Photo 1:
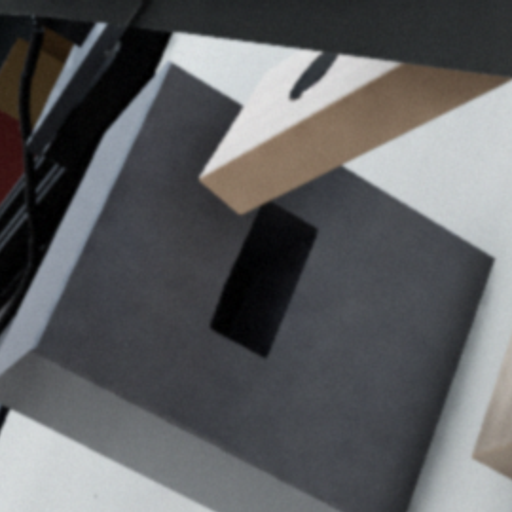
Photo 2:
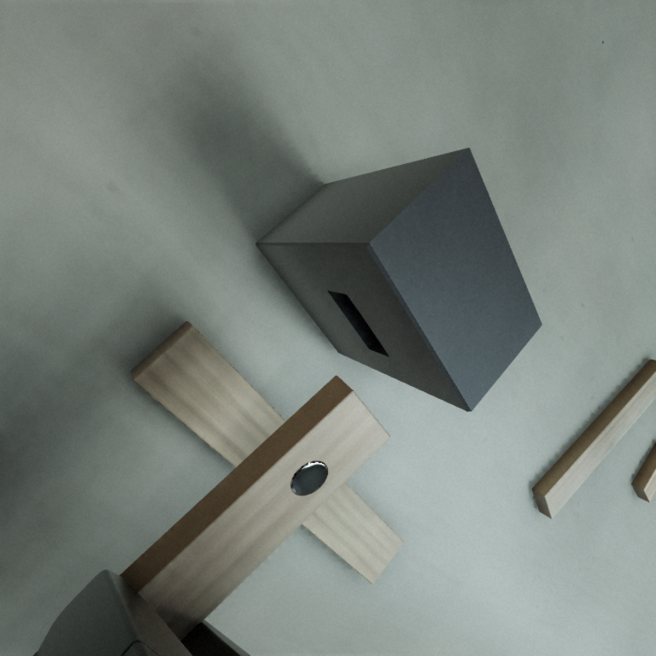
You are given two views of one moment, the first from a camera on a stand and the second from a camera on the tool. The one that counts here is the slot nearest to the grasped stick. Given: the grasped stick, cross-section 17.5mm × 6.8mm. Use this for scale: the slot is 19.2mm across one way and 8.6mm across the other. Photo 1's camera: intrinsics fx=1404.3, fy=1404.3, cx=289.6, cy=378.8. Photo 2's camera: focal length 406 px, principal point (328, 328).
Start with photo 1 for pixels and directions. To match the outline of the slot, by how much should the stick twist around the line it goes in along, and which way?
Anticlockwise, 8°.
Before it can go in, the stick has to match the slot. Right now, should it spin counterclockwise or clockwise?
counterclockwise
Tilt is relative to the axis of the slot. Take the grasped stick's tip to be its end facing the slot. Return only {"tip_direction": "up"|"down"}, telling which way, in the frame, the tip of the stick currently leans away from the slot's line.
{"tip_direction": "up"}
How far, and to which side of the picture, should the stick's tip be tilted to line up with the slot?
7° to the right
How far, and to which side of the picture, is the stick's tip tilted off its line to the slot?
7° to the left
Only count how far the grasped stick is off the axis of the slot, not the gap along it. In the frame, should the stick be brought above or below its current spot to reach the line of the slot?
Below
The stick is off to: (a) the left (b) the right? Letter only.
a
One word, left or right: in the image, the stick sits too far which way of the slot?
left
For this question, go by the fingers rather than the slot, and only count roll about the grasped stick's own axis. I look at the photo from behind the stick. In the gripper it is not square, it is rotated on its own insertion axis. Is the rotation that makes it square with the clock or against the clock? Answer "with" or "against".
against
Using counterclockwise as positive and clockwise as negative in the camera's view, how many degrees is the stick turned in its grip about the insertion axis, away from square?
-7°
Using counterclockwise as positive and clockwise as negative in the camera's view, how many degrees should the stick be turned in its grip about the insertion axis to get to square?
+7°
